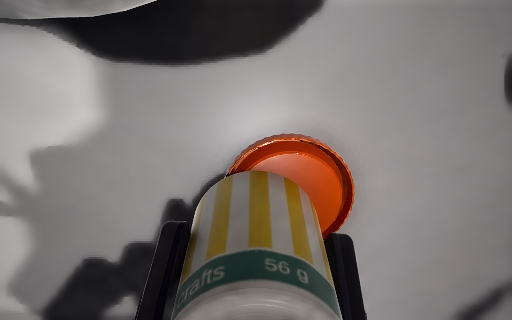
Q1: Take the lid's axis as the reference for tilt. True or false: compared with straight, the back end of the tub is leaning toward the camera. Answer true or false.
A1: true

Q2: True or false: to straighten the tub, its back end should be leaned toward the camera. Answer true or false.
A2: false

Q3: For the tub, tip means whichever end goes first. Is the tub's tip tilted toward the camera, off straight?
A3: No.

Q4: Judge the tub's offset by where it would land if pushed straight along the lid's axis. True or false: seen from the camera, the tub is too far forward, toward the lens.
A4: False

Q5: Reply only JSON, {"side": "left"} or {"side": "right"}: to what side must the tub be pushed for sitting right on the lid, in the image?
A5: {"side": "right"}

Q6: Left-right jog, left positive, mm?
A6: -13 mm
